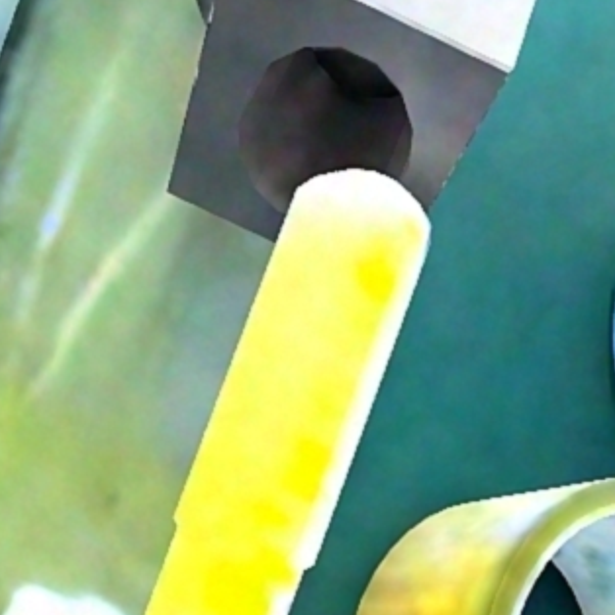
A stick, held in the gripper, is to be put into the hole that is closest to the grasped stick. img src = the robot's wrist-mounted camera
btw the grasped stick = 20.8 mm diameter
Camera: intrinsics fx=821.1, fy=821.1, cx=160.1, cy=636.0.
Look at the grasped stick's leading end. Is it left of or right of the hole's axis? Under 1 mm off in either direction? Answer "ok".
Right
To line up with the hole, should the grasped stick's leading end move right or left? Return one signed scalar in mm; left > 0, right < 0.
9.7
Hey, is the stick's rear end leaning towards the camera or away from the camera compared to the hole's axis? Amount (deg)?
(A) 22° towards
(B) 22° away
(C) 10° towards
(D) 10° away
B
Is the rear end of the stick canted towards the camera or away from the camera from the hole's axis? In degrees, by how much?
Away, 22°
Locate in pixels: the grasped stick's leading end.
(366, 205)
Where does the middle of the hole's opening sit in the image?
(322, 144)
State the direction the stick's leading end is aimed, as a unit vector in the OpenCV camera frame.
[0.35, -0.94, 0.06]
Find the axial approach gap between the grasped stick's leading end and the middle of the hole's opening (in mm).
9.1 mm
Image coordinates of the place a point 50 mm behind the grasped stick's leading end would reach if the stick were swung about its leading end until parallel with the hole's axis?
(264, 458)
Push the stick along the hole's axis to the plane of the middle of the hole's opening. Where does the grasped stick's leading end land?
(381, 168)
